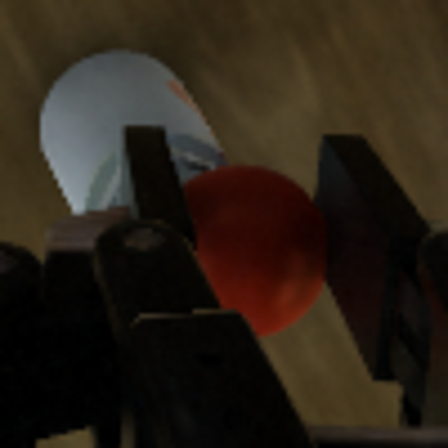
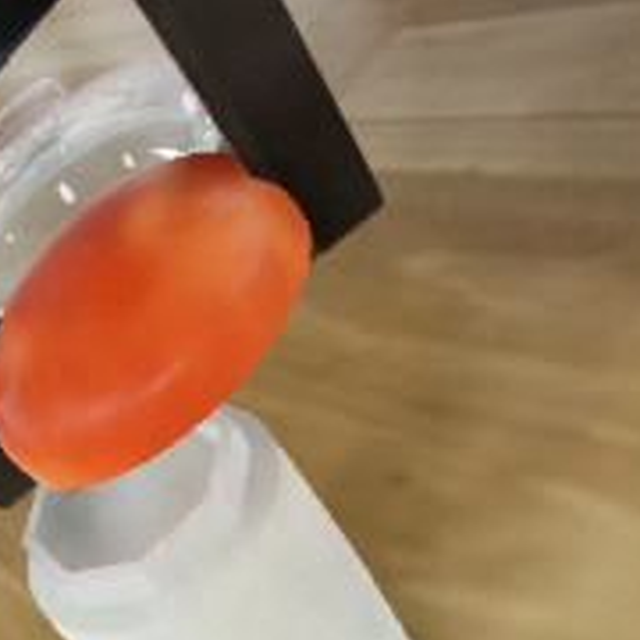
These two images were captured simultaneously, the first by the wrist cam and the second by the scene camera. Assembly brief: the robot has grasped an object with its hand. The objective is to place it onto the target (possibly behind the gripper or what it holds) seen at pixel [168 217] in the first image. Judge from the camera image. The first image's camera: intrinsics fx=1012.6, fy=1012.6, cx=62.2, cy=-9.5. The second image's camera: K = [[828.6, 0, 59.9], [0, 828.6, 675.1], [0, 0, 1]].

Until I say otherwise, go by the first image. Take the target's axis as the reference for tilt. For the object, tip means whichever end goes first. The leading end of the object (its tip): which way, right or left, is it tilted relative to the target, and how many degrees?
Right, 8°
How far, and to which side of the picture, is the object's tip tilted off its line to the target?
8° to the right
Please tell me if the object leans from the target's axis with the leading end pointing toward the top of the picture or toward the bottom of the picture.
Down
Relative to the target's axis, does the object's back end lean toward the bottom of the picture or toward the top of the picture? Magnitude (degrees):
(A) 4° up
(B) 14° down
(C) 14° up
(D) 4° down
A
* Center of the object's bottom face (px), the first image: (238, 246)
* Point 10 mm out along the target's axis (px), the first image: (183, 242)
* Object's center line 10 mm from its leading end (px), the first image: (250, 271)
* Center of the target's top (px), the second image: (122, 485)
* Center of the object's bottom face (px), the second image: (151, 346)
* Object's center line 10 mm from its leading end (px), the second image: (73, 254)
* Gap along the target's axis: 11.4 mm
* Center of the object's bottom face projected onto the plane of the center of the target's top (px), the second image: (208, 438)
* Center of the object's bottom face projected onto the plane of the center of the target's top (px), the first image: (218, 217)
